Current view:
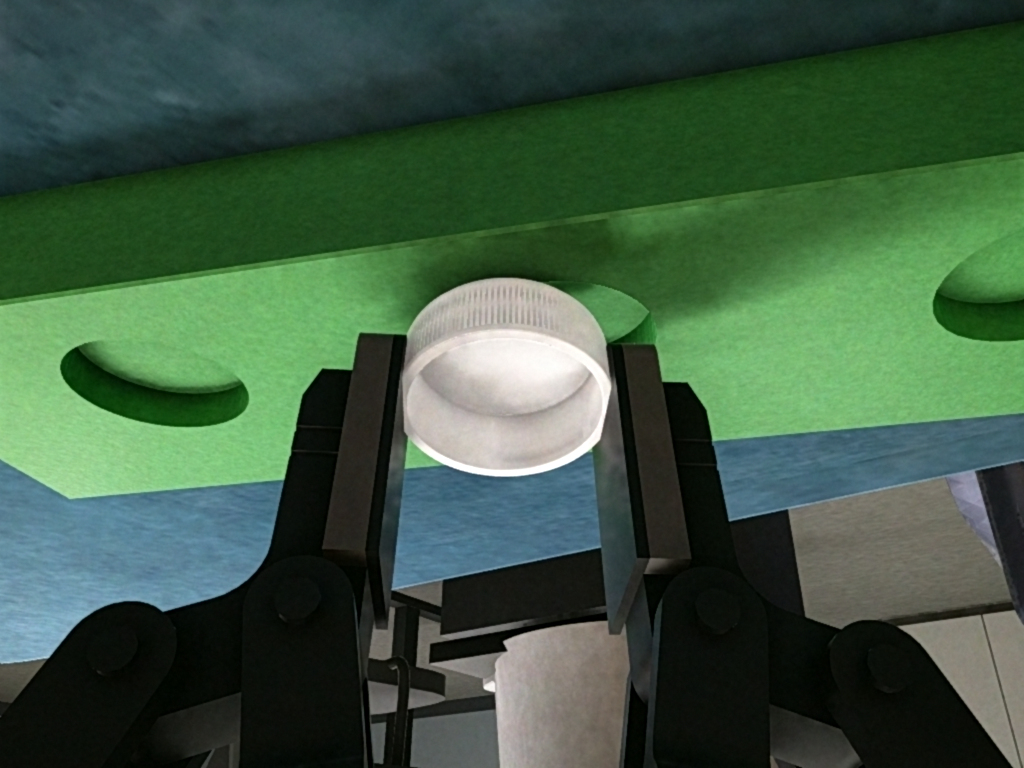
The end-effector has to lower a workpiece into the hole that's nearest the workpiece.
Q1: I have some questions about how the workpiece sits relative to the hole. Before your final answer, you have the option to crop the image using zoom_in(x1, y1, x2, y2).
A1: zoom_in(280, 70, 780, 570)
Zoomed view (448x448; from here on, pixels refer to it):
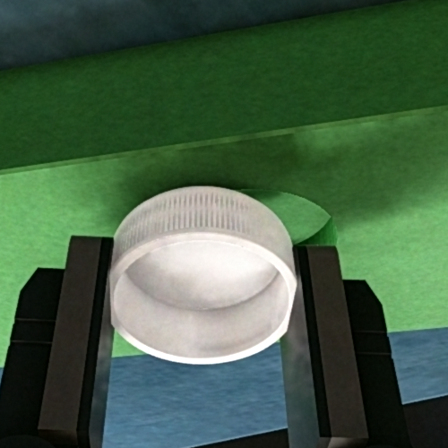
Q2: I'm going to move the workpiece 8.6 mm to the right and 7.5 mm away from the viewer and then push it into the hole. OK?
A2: No. Swing the workpiece's rear end 13 deg away from the viewer, pivoting on its leading end. Then make that move, and push it straight in.
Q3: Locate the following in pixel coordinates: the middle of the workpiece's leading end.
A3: [201, 248]
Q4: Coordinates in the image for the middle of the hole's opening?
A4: [249, 242]
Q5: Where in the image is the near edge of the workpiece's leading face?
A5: [198, 180]
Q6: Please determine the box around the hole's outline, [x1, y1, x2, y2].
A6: [161, 189, 337, 285]
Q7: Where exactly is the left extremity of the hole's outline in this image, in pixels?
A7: [161, 242]
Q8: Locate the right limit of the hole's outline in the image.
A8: [337, 241]
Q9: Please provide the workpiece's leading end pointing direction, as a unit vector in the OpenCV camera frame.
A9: [-0.01, -0.73, 0.69]
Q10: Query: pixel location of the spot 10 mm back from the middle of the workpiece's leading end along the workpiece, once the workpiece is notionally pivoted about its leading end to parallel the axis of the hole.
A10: [201, 298]
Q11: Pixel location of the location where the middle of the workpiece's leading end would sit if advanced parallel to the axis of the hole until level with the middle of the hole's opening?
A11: [202, 219]
